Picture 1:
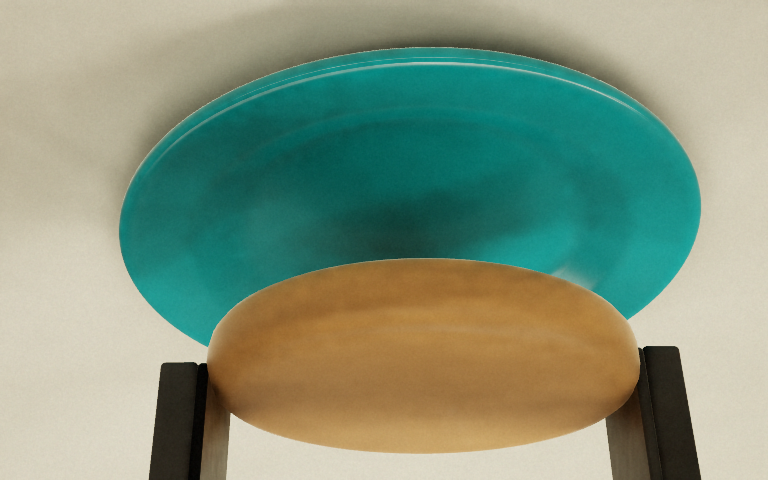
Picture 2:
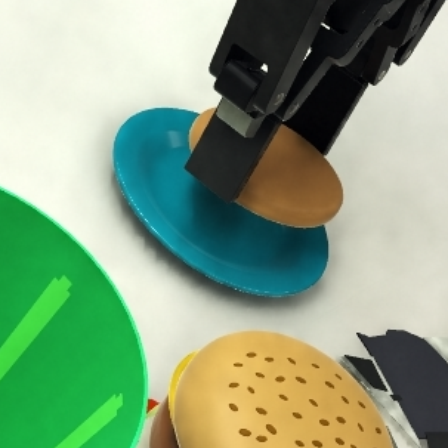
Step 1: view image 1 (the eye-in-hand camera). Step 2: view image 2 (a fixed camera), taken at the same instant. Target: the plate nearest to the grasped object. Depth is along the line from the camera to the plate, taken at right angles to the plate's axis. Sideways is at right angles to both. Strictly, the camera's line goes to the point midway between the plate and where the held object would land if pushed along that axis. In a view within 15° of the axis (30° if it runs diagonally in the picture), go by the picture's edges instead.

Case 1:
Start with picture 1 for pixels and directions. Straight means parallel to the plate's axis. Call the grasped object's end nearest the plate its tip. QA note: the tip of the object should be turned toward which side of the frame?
Left
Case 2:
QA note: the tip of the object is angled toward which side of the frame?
Right
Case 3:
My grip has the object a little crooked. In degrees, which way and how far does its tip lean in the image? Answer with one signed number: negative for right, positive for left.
-2.7°
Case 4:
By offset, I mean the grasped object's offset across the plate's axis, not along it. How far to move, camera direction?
6 mm away from the camera.
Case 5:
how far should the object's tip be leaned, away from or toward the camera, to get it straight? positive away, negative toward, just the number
+5.9°
